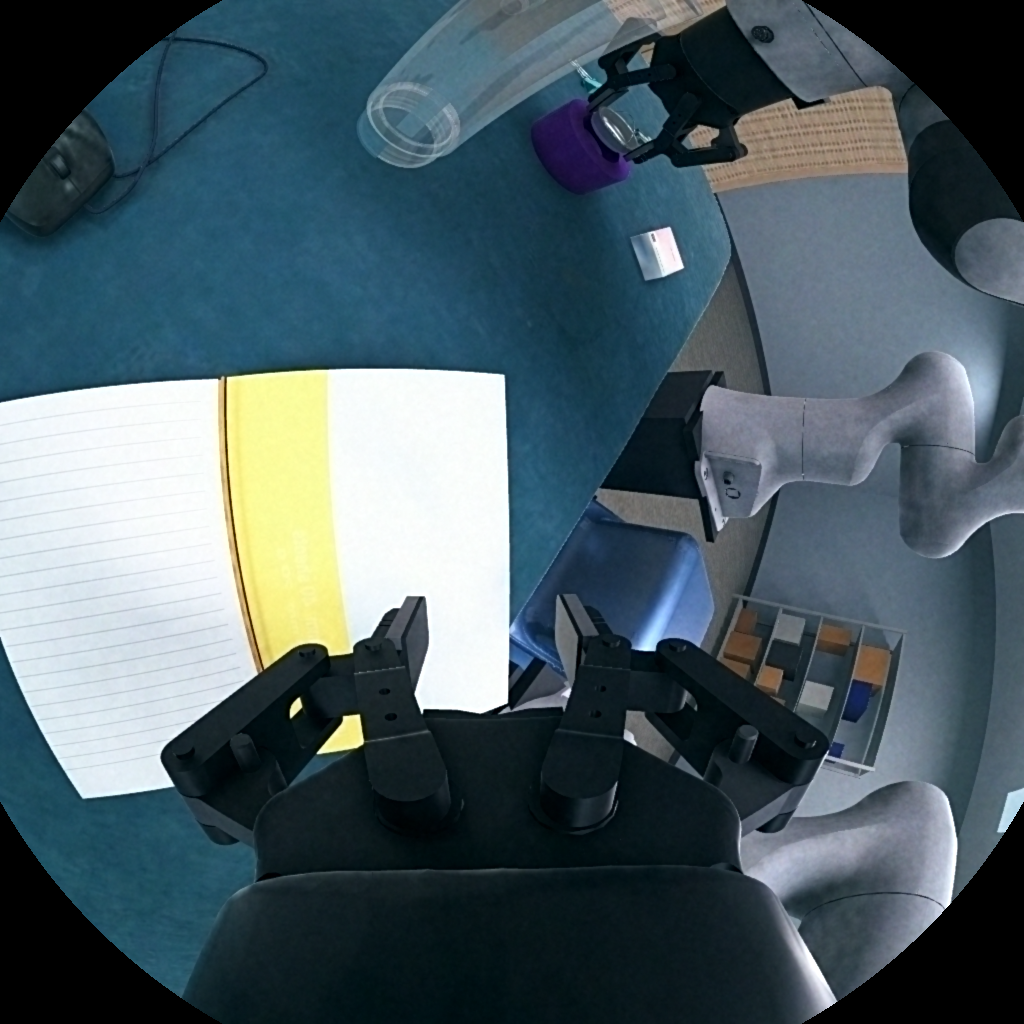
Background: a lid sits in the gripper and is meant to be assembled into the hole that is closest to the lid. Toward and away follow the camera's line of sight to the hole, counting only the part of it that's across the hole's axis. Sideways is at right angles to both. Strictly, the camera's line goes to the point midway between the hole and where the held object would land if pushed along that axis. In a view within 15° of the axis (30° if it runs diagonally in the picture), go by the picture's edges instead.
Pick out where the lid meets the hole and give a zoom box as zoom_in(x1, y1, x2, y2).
zoom_in(560, 90, 660, 190)
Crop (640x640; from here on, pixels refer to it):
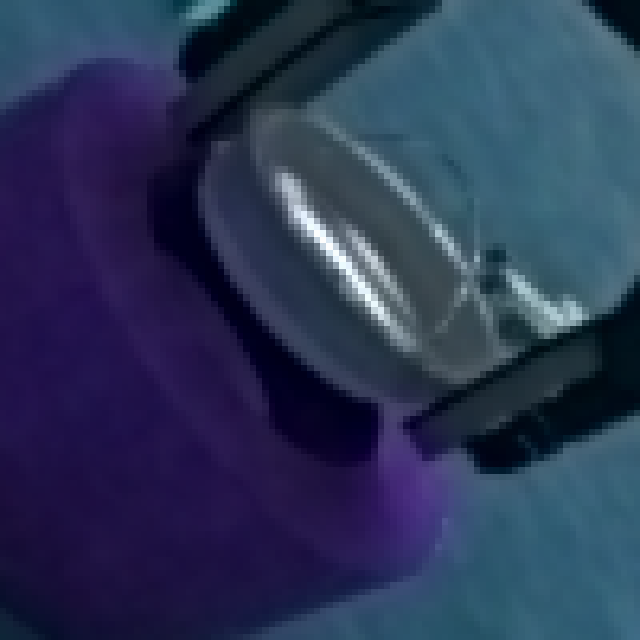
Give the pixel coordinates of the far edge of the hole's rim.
(332, 283)
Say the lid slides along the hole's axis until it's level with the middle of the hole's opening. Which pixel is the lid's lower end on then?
(268, 303)
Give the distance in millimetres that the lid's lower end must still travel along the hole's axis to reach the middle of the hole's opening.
5.3 mm
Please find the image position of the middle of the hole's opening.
(270, 309)
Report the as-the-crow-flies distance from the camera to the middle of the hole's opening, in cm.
41.4 cm
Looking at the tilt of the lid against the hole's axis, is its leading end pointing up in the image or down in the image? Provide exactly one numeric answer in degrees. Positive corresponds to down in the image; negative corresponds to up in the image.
7
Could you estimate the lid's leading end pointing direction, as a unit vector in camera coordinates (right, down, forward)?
[-0.62, -0.04, 0.79]
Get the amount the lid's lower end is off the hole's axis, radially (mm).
1.3
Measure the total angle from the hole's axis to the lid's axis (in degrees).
7
